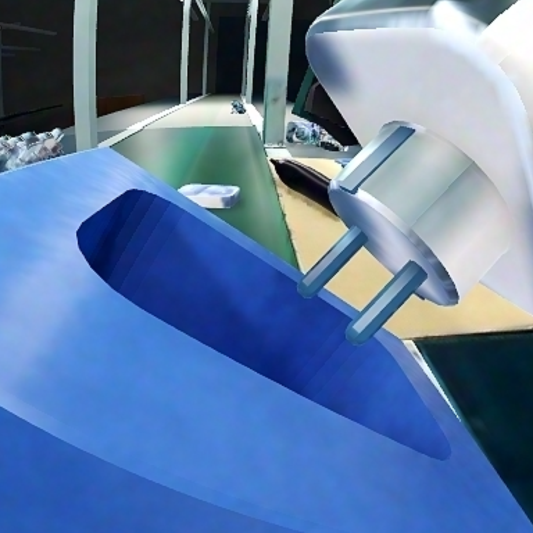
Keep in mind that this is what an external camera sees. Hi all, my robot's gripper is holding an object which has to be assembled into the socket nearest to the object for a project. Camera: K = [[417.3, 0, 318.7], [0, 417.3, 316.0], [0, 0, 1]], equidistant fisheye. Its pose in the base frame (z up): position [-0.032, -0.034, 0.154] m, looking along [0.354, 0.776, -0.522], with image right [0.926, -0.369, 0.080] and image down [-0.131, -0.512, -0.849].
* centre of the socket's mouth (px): (285, 313)
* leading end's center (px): (323, 316)
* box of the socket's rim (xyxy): [45, 181, 471, 475]
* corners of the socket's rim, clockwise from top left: (45, 251), (140, 181), (380, 337), (471, 475)
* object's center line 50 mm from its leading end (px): (478, 154)
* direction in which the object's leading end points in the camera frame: [-0.69, 0.72, 0.01]
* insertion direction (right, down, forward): [-0.61, 0.76, 0.24]
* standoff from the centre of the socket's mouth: 4.3 mm
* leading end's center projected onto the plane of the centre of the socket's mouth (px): (310, 332)
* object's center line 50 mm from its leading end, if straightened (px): (478, 123)
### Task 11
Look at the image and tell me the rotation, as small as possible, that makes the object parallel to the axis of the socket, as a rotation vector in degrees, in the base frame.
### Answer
[6, -12, -5]
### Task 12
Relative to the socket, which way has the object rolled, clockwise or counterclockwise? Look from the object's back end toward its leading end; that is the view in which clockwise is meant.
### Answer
counterclockwise
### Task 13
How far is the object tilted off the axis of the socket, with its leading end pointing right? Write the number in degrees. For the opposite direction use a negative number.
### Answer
-6
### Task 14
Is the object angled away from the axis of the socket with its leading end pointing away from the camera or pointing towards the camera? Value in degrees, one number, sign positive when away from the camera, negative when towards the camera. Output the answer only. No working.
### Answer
-13
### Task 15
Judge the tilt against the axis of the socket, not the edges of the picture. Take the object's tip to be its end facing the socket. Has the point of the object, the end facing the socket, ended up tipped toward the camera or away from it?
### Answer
Toward the camera
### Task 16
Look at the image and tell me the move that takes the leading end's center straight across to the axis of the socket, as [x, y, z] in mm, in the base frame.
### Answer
[-4.3, 3.5, 3.1]
